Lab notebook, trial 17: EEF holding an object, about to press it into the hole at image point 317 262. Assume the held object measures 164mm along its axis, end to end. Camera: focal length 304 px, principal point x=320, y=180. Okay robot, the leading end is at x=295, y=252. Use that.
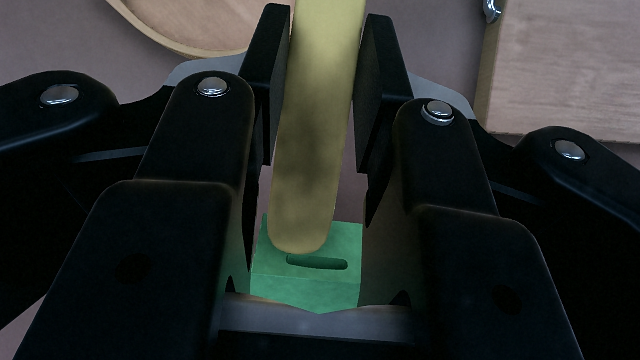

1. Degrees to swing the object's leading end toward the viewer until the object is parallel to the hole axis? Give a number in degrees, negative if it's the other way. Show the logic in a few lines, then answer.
Leading end at x=295, y=252
50 mm back along its center line: x=310, y=145
If it were straight, that would be at x=310, y=154
The difference has a component of 9.5 px away from the viewer
At about 1.87 px/mm, that's 9.5 / 1.87 = 5.1 mm
Its rear end leans asin(5.1 / 50) = 6° that way, so its leading end points toward the viewer
=> -6
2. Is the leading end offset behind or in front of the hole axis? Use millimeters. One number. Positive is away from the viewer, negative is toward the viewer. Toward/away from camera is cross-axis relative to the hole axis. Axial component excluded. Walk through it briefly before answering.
Leading end at x=295, y=252, hole at x=317, y=262
Gap along the axis ≈ 0.9 mm
Pushed straight in, it lands at x=294, y=253
Its miss has a component of 4.2 px away from the viewer
Scale that way ≈ 2.07 px/mm
Offset = 4.2 / 2.07 = 2.0 mm
=> +2.0
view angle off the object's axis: 42°
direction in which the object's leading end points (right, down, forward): [-0.15, 0.81, 0.57]
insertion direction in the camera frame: [-0.15, 0.75, 0.65]
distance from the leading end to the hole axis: 9.8 mm
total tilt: 6°
